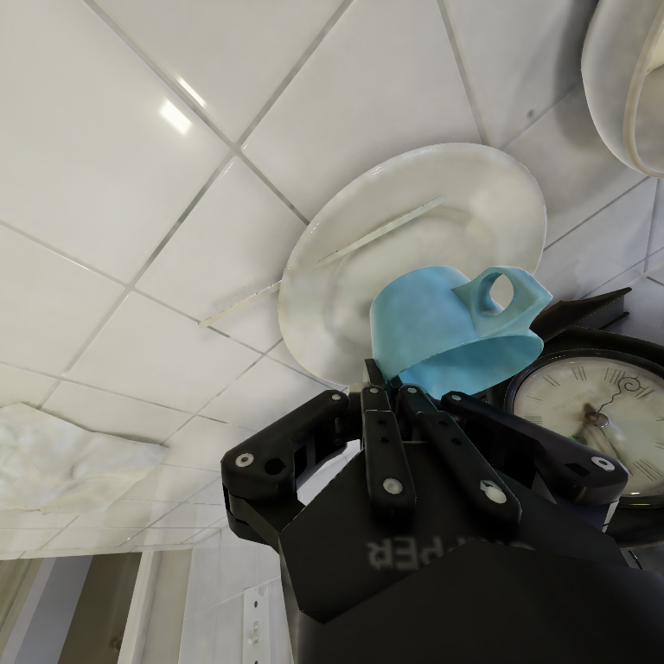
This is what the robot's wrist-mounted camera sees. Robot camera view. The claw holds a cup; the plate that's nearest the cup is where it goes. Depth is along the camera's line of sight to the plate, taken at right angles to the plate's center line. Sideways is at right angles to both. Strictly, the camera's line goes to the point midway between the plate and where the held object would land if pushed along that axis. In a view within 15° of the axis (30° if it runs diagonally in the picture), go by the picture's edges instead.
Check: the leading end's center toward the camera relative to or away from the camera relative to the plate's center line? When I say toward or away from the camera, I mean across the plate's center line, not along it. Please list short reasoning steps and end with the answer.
Leading end at (415, 300), plate at (414, 306)
Gap along the axis ≈ 8.1 mm
Pushed straight in, it lands at (410, 294)
Its miss has a component of 12.0 px toward the camera
Scale that way ≈ 0.89 px/mm
Offset = 12.0 / 0.89 = 13.5 mm
=> Toward
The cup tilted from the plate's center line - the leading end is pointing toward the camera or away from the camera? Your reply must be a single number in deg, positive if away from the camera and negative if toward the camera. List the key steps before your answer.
If it were straight, the cup would be seen about 47° from end-on
It's seen about 56° from end-on
Its tail end leans 56 - 47 = 9° away from the camera, so its leading end points toward the camera
=> -9
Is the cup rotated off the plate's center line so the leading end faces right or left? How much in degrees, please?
9° right
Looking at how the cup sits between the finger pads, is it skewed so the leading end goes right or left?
Left
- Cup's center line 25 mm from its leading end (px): (428, 327)
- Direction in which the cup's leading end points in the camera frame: [-0.19, -0.81, 0.55]
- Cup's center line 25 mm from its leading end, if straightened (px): (432, 322)
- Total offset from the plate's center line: 13.9 mm
